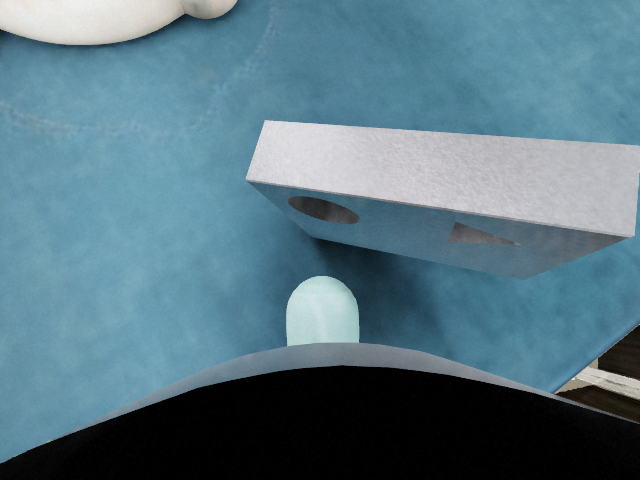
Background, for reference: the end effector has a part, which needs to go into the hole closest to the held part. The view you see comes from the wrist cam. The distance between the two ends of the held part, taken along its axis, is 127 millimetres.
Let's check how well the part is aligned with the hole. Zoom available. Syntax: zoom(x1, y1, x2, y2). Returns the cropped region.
zoom(200, 200, 440, 440)
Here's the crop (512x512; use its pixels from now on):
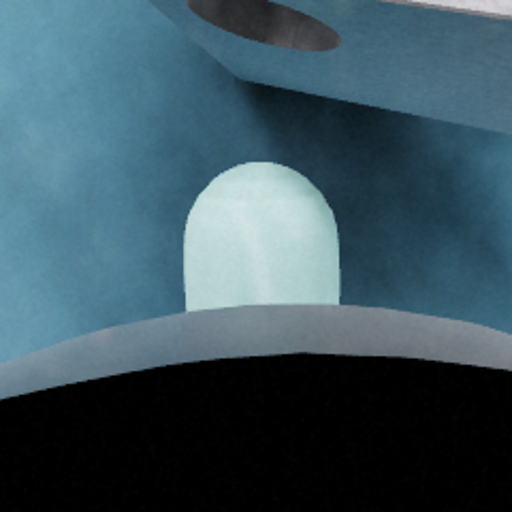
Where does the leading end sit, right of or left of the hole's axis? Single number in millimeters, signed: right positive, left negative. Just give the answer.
7
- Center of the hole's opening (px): (263, 23)
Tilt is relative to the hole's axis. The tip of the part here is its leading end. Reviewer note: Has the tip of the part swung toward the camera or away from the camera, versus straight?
The tip has swung 5.7° toward the camera.
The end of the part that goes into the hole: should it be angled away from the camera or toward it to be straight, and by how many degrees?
Away from the camera, 5.7°
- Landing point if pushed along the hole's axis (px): (293, 34)
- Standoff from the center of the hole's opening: 29 mm
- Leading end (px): (259, 161)
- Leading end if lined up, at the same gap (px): (228, 152)
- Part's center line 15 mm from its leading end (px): (260, 234)
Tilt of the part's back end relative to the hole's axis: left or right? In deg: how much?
16.4° right
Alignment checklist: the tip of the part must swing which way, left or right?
right
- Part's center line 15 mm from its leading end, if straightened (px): (240, 232)
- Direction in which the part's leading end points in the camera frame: [-0.02, -1.00, 0.08]
